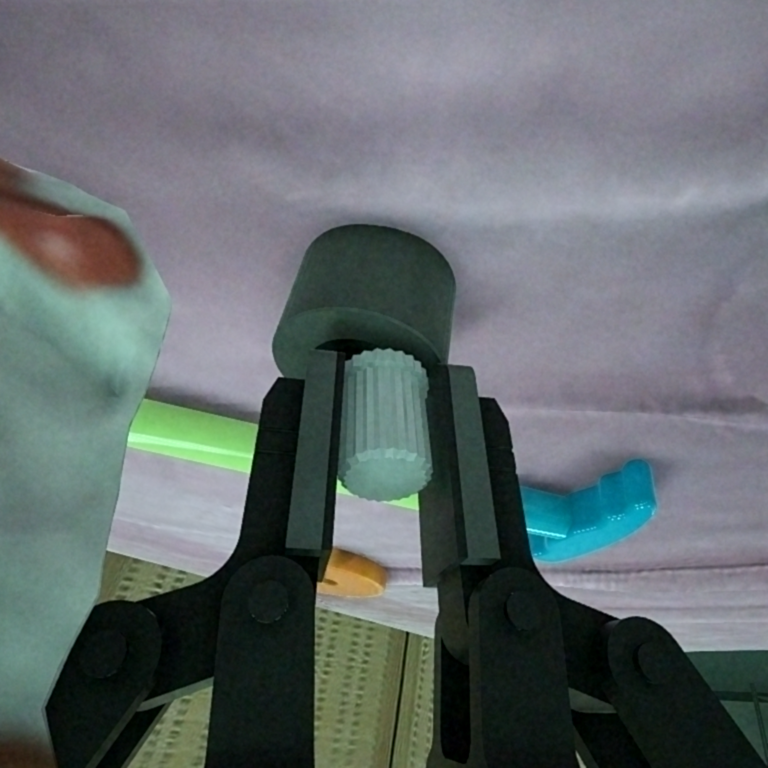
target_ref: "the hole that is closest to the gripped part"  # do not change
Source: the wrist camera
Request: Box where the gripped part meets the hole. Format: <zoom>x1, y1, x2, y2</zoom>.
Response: <zoom>240, 290, 510, 560</zoom>
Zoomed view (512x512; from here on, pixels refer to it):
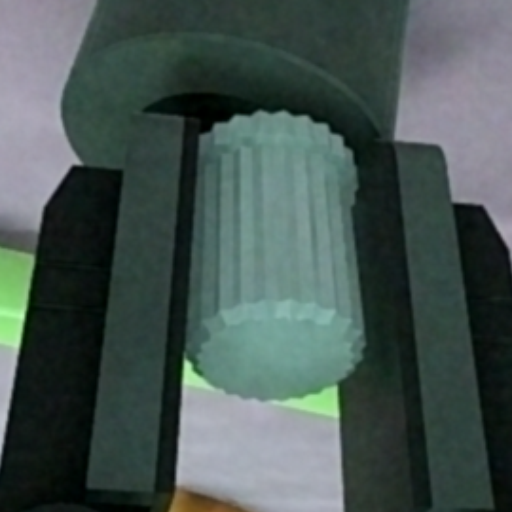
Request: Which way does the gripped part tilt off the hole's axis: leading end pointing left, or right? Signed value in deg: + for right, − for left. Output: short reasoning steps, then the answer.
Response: Leading end at [268, 173]
20 mm back along its center line: [274, 330]
If it were straight, that would be at [234, 343]
The difference has a component of 34.5 px right
At about 10.61 px/mm, that's 34.5 / 10.61 = 3.3 mm
Its rear end leans asin(3.3 / 20) = 9° that way, so its leading end points left
Final answer: -9
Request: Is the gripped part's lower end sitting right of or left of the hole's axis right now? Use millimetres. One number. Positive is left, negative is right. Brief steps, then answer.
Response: Leading end at [268, 173], hole at [223, 153]
Gap along the axis ≈ 5.5 mm
Pushed straight in, it lands at [277, 133]
Its miss has a component of 48.4 px right
Scale that way ≈ 8.85 px/mm
Offset = 48.4 / 8.85 = 5.5 mm
Final answer: -5.5
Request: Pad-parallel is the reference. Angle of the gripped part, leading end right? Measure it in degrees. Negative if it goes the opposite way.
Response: 0
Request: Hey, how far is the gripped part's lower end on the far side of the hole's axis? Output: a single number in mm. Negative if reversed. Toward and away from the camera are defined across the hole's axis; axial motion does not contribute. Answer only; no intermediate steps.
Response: -6.0
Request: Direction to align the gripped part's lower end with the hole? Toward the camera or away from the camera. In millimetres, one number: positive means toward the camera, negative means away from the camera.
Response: -6.0
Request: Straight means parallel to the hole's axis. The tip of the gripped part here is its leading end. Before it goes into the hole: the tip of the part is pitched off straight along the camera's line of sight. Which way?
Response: Away from the lens
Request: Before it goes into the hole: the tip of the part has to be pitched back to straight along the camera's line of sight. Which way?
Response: Toward the lens
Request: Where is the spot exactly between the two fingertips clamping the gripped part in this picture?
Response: [273, 232]
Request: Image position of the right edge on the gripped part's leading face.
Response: [353, 182]
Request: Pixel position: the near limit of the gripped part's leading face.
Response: [282, 110]
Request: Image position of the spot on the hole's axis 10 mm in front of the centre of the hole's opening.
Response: [205, 226]
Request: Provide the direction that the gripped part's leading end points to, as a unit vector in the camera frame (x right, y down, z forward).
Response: [-0.03, -0.73, 0.68]
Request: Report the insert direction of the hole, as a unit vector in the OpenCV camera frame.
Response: [0.16, -0.81, 0.56]
